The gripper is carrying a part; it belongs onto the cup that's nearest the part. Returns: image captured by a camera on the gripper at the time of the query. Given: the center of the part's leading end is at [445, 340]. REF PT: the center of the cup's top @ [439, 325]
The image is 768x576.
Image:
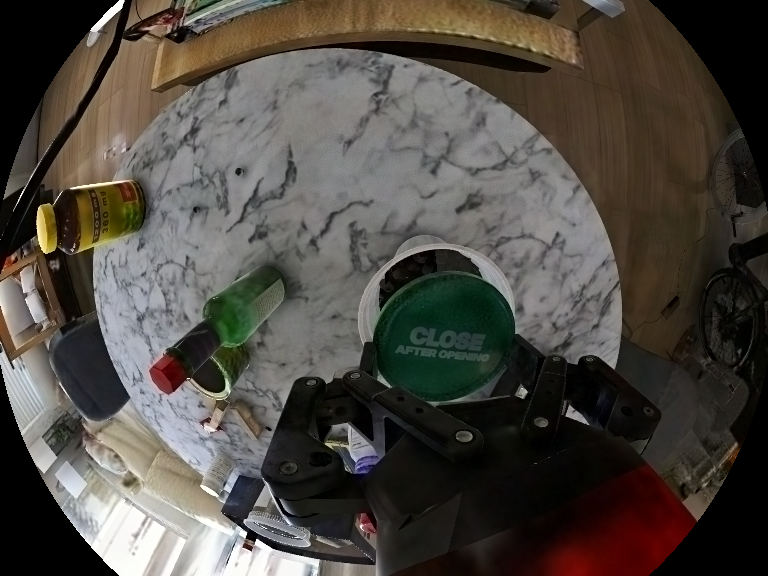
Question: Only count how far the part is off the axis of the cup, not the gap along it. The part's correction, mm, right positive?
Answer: -1 mm
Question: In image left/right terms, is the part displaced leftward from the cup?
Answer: No
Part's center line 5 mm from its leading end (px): [446, 345]
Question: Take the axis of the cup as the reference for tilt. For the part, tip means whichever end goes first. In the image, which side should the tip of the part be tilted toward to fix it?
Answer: Right
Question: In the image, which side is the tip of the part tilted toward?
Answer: Left
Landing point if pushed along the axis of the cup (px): [444, 337]
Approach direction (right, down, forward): [0.06, -0.36, 0.93]
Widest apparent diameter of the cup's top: 160 px
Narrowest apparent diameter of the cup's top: 140 px
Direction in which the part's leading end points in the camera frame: [0.01, -0.32, 0.95]
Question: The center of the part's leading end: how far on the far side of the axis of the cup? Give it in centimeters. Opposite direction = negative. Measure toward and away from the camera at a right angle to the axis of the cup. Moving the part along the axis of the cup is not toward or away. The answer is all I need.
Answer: +0.9
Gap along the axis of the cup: 0.3 cm
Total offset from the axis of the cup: 0.9 cm
